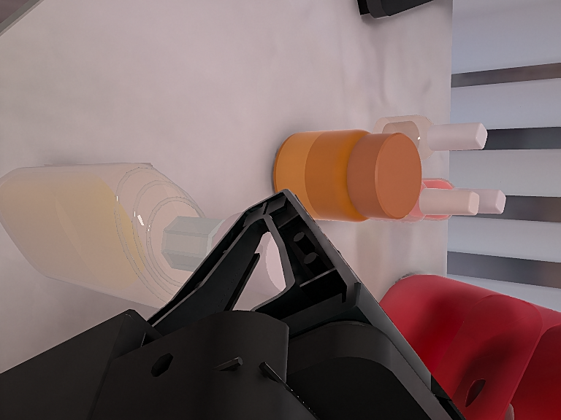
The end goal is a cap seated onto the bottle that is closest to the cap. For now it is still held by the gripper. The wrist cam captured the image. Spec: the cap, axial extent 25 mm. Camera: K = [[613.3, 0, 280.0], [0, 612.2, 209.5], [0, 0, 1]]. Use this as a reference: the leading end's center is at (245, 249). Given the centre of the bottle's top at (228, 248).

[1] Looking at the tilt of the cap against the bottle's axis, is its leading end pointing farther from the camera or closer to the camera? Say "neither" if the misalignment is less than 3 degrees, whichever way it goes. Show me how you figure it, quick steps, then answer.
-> If it were straight, the cap would be seen about 45° from end-on
It's seen about 34° from end-on
Its rear end leans 45 - 34 = 11° closer to the camera, so its leading end points farther from the camera
Answer: farther

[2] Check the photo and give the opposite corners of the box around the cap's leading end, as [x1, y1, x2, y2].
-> [212, 211, 275, 287]

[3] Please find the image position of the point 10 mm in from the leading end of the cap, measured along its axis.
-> (266, 252)

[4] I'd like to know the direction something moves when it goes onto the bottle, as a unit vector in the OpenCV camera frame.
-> [-0.74, -0.04, 0.67]

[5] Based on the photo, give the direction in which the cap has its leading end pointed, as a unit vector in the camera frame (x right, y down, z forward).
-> [-0.61, -0.02, 0.80]

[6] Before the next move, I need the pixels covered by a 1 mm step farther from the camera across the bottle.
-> 2.6

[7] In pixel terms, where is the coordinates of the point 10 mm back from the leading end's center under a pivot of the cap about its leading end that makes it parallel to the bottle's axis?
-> (271, 253)

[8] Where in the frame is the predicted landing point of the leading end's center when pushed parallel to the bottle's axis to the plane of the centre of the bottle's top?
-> (234, 248)
